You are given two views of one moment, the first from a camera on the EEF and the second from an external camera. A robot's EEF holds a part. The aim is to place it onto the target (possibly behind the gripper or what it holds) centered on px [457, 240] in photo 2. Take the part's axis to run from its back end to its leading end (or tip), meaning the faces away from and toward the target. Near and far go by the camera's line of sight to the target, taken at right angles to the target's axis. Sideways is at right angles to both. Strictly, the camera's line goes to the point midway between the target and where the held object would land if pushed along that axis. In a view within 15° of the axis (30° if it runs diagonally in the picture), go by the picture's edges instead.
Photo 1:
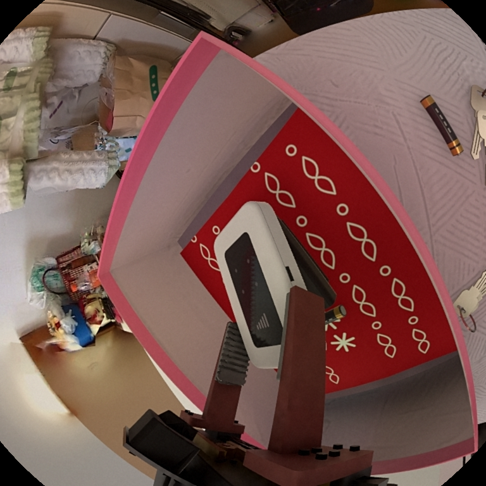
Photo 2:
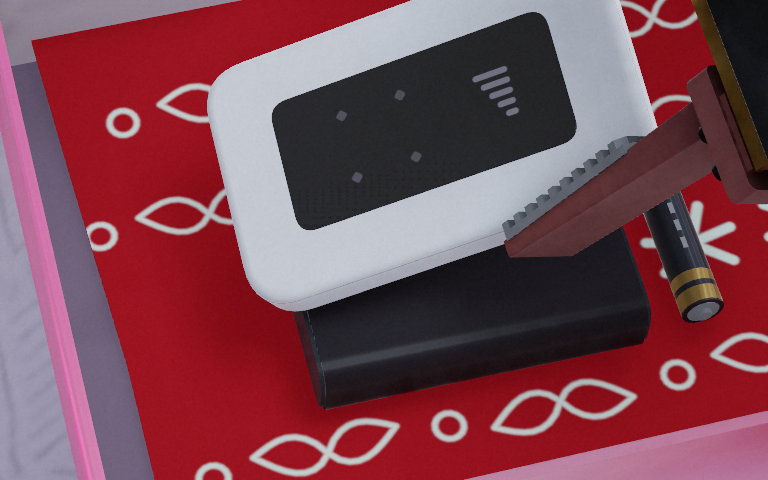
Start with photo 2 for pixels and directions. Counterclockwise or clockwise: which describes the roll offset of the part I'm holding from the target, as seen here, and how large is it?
Clockwise, 2.3°.
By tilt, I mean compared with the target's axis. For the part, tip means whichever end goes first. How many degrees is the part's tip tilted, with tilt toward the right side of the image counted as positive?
18.0°
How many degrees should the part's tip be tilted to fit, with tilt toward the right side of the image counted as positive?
-18.0°
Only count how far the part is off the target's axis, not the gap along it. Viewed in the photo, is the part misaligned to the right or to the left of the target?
Left
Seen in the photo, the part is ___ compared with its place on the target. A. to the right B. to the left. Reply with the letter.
B
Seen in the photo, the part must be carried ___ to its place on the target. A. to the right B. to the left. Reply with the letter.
A
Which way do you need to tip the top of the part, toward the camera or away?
away
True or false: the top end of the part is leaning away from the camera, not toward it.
False
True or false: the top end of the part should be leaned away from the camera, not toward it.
True
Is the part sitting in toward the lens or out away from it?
out
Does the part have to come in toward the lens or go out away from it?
in
